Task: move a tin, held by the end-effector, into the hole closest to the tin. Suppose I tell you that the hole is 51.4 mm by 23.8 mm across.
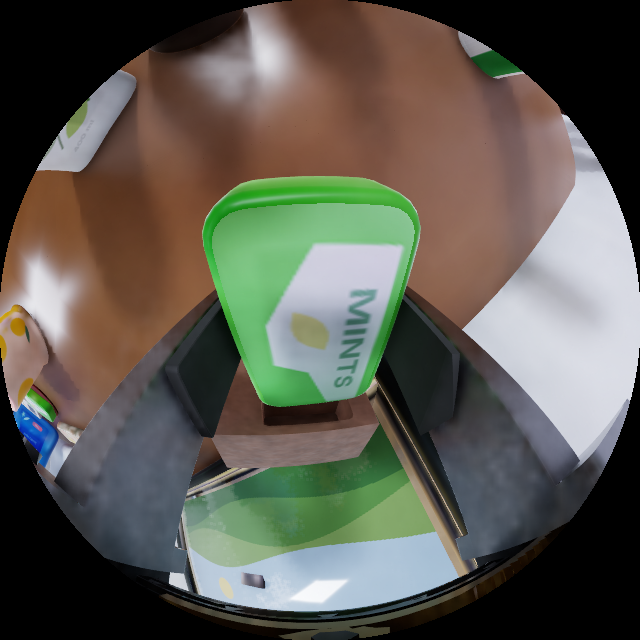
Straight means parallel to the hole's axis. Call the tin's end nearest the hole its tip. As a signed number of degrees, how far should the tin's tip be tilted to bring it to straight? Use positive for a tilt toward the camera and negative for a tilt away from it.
+14°
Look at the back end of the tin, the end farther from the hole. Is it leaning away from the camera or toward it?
Toward it
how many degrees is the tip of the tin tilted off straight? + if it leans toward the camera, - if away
-14°
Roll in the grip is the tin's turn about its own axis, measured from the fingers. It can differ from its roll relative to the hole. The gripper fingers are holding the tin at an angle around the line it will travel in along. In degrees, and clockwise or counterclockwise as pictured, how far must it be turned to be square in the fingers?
6 degrees, clockwise
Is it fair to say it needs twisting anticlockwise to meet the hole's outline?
Yes
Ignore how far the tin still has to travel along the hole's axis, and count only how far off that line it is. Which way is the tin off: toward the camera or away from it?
Toward the camera, 4.6 mm.
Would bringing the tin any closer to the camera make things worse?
Yes
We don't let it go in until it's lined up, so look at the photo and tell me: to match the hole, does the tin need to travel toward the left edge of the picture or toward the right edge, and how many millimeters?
Toward the left edge, 1.5 mm
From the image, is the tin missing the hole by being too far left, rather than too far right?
No
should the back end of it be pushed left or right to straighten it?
right
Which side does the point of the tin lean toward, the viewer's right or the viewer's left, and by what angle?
The viewer's right, 5°
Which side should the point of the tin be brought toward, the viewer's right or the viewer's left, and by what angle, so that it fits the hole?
The viewer's left, 5°
